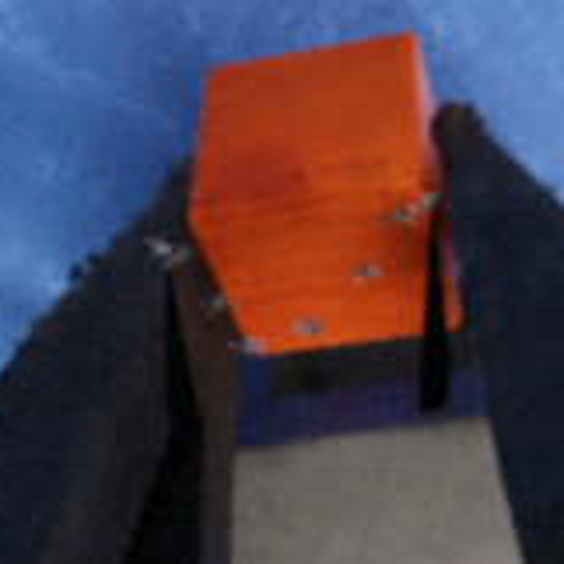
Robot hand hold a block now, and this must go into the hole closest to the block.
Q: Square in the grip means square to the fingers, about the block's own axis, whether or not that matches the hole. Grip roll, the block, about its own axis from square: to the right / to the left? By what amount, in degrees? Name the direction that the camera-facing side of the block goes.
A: Left, 3°

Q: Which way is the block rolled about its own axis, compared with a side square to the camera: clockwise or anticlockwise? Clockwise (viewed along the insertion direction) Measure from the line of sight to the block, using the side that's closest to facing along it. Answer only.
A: Clockwise

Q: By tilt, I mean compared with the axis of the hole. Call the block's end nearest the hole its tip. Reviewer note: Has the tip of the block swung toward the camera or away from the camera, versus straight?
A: The tip has swung 12° away from the camera.

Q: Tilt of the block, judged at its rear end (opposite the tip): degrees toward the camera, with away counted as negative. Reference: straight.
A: 12°

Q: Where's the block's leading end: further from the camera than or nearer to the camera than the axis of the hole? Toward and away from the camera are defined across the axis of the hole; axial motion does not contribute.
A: Nearer

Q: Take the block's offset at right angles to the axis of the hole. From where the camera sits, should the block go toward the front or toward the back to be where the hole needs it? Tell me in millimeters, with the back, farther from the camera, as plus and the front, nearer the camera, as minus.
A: +7 mm

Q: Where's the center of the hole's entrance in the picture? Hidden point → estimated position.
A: [373, 318]

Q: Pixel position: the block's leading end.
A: [355, 264]

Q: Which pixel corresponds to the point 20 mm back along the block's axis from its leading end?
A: [315, 149]

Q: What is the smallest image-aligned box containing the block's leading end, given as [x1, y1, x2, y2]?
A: [249, 176, 462, 359]

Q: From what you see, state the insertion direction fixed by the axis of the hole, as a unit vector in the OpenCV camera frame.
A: [0.26, 0.82, 0.51]

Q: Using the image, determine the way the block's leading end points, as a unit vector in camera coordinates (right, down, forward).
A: [0.26, 0.69, 0.68]

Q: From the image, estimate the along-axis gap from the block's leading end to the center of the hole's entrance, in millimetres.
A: 14 mm

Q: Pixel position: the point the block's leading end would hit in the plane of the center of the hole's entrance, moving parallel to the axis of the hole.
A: [380, 350]

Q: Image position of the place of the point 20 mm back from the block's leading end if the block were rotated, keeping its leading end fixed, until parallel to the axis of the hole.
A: [314, 126]

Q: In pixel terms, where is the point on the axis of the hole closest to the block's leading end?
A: [349, 234]
